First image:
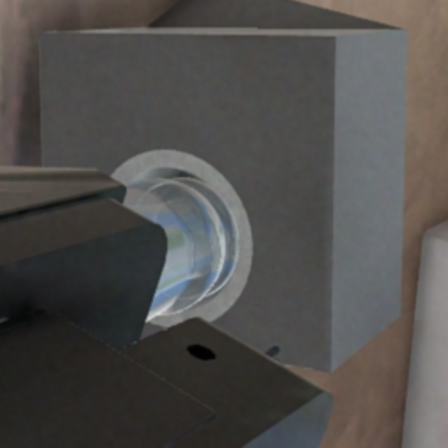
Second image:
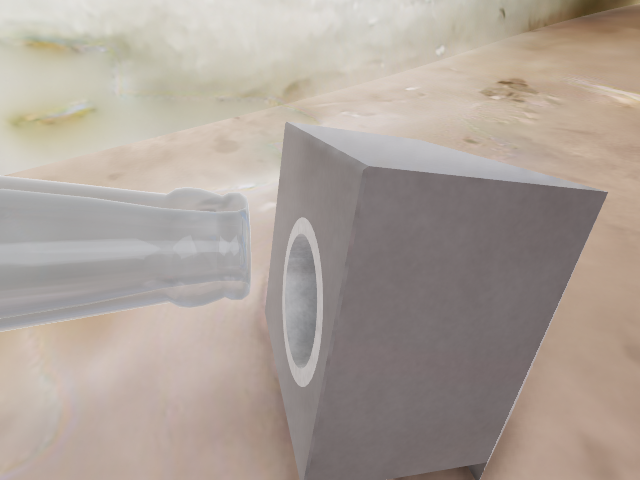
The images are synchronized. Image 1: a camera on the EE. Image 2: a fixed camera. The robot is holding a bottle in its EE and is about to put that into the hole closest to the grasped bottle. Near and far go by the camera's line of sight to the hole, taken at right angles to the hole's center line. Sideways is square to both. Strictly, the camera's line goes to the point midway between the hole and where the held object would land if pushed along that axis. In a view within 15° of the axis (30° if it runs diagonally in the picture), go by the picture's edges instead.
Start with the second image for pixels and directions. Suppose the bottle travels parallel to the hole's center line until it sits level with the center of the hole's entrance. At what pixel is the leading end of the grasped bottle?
(301, 247)
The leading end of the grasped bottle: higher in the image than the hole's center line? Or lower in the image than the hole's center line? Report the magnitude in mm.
14 mm higher
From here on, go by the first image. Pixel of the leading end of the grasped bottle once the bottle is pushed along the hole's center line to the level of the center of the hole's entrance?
(218, 225)
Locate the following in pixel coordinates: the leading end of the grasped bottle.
(191, 236)
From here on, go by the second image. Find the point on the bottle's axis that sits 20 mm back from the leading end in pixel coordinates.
(164, 248)
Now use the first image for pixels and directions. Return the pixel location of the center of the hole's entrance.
(169, 240)
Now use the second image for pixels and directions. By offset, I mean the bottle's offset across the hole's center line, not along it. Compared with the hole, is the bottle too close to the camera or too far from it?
Too close
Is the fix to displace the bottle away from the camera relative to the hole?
Yes
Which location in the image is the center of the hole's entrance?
(298, 299)
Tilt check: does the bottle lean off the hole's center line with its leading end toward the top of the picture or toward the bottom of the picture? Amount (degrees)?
3° up
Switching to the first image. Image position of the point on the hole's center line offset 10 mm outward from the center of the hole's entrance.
(149, 248)
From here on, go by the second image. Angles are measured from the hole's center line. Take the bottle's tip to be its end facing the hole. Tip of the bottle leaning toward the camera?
Yes
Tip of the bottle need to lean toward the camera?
No
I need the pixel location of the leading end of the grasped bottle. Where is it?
(248, 245)
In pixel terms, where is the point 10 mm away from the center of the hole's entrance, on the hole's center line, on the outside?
(260, 299)
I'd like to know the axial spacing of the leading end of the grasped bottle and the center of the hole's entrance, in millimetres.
14
